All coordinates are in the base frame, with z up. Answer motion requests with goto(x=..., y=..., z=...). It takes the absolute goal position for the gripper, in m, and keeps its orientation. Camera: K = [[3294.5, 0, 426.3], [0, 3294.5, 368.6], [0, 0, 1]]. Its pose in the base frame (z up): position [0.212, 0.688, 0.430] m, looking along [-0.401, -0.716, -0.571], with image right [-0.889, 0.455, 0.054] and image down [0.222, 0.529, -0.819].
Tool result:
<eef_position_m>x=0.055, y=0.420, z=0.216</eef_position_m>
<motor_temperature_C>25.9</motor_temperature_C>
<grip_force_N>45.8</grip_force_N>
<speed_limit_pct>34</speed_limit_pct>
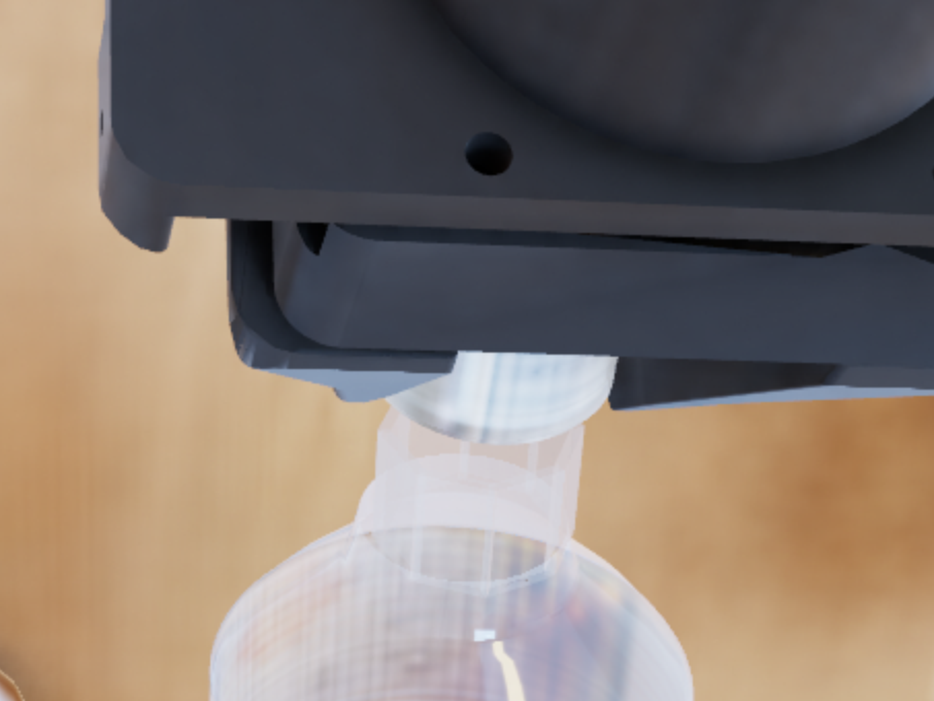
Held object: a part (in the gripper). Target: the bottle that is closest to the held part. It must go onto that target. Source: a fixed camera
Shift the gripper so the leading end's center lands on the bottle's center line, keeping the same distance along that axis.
goto(x=0.054, y=0.419, z=0.216)

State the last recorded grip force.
45.8 N
